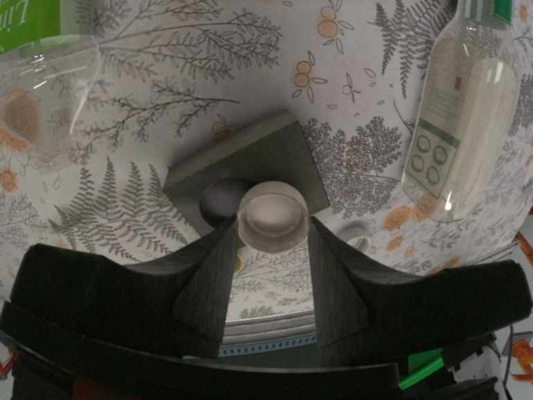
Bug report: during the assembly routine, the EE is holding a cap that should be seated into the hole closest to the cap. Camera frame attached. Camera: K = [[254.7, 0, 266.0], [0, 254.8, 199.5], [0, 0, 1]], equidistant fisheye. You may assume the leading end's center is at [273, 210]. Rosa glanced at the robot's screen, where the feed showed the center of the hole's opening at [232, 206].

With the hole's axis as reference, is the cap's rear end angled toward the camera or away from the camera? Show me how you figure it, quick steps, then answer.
Leading end at [273, 210]
10 mm back along its center line: [272, 219]
If it were straight, that would be at [276, 221]
The difference has a component of 2.3 px toward the camera
At about 1.34 px/mm, that's 2.3 / 1.34 = 1.7 mm
Its rear end leans asin(1.7 / 10) = 10° that way, so its leading end points away from the camera
Final answer: Toward
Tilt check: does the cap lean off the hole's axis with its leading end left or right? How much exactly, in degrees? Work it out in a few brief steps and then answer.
Leading end at [273, 210]
10 mm back along its center line: [272, 219]
If it were straight, that would be at [276, 221]
The difference has a component of 3.4 px left
At about 1.77 px/mm, that's 3.4 / 1.77 = 1.9 mm
Its rear end leans asin(1.9 / 10) = 11° that way, so its leading end points right
Final answer: Right, 11 degrees
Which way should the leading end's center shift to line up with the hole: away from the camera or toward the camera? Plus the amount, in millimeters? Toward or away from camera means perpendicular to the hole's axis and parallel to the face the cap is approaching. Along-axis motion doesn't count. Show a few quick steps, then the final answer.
Leading end at [273, 210], hole at [232, 206]
Gap along the axis ≈ 7.4 mm
Pushed straight in, it lands at [270, 203]
Its miss has a component of 6.0 px away from the camera
Scale that way ≈ 1.32 px/mm
Offset = 6.0 / 1.32 = 4.5 mm
Final answer: Toward, 4.5 mm
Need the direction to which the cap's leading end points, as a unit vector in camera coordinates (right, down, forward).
[0.04, -0.45, 0.89]
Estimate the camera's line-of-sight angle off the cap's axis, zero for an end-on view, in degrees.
29 degrees
